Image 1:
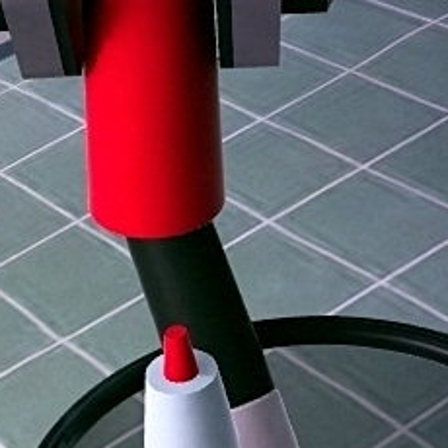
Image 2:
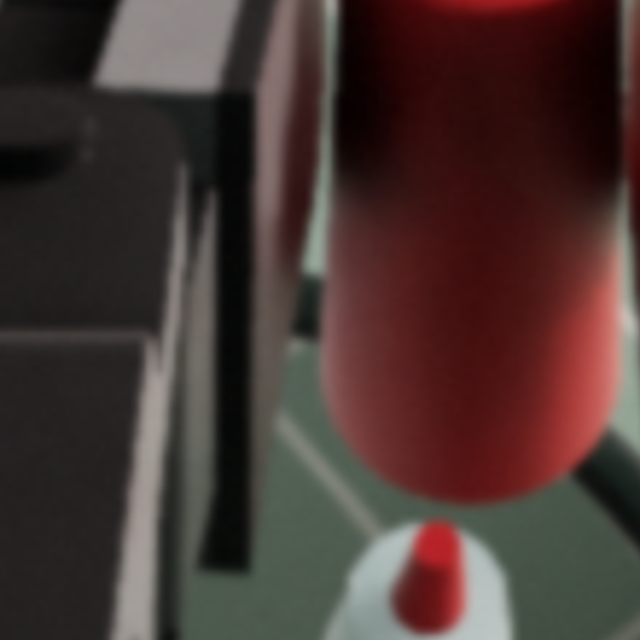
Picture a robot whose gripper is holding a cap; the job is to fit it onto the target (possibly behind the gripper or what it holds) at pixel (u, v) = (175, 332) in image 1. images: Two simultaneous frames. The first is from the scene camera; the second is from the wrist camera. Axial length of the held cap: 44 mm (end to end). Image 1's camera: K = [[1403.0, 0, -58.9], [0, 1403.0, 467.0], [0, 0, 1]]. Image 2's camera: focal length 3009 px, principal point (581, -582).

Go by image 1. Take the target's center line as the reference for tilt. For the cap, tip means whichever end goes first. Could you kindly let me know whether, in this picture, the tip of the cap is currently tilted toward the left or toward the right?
The tip is tilted toward the left.
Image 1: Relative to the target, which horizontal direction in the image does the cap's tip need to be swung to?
Right
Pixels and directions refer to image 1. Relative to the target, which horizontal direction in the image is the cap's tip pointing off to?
Left
